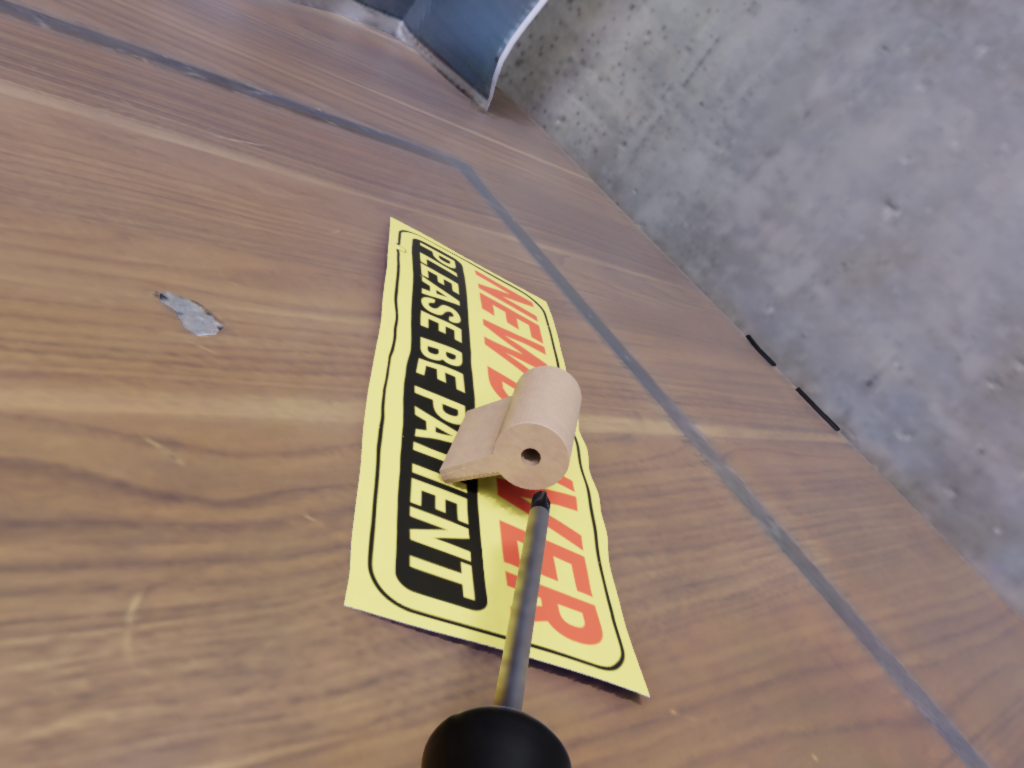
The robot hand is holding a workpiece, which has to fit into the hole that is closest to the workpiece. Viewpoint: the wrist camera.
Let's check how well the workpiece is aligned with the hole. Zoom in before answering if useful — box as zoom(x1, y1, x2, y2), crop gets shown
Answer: zoom(470, 420, 590, 540)
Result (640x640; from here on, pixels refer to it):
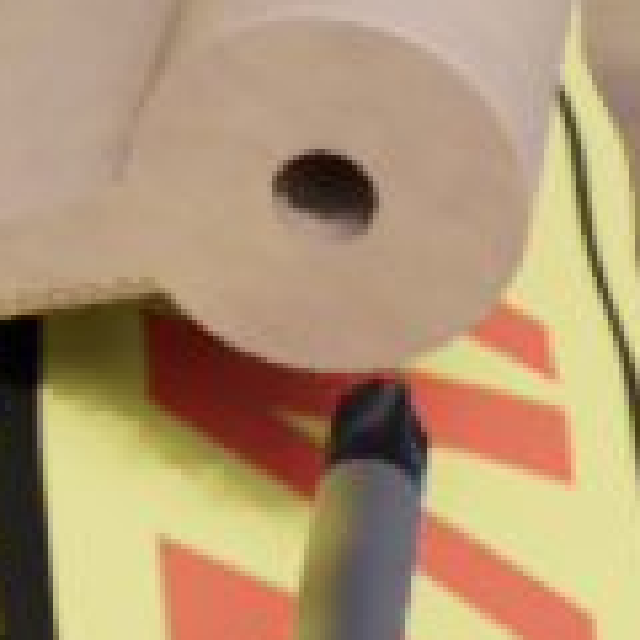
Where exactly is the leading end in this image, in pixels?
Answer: (388, 383)
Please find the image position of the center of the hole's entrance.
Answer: (323, 198)
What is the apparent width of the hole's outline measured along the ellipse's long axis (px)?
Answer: 108 px
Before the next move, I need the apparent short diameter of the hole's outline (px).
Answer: 92 px
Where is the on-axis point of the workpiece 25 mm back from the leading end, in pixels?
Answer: (350, 610)
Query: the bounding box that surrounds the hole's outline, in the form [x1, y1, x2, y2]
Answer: [271, 151, 377, 244]
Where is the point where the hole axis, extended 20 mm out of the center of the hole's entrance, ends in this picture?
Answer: (275, 368)
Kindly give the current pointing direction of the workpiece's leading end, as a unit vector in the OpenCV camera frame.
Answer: [0.12, -0.36, 0.93]
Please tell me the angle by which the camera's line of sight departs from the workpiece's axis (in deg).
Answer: 29.0°
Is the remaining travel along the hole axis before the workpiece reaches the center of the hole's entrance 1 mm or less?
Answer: No
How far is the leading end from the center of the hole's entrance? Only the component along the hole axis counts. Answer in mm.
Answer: 21 mm
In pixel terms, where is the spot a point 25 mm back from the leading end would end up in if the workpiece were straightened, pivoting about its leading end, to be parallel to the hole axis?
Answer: (328, 636)
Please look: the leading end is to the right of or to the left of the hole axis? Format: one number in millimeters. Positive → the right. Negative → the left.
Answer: 7
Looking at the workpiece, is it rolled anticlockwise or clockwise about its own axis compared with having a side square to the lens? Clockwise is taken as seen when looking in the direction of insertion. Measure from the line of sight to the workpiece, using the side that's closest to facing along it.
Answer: Anticlockwise
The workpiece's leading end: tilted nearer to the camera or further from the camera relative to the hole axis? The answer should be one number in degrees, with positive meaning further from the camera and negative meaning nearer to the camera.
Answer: 4.4
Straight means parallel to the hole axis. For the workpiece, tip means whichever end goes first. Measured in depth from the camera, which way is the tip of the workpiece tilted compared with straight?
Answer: Away from the camera
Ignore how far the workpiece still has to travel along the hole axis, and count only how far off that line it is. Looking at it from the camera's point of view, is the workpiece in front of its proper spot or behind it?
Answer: front
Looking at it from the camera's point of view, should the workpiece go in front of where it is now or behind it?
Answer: behind
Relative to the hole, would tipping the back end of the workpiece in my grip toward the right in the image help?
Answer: No
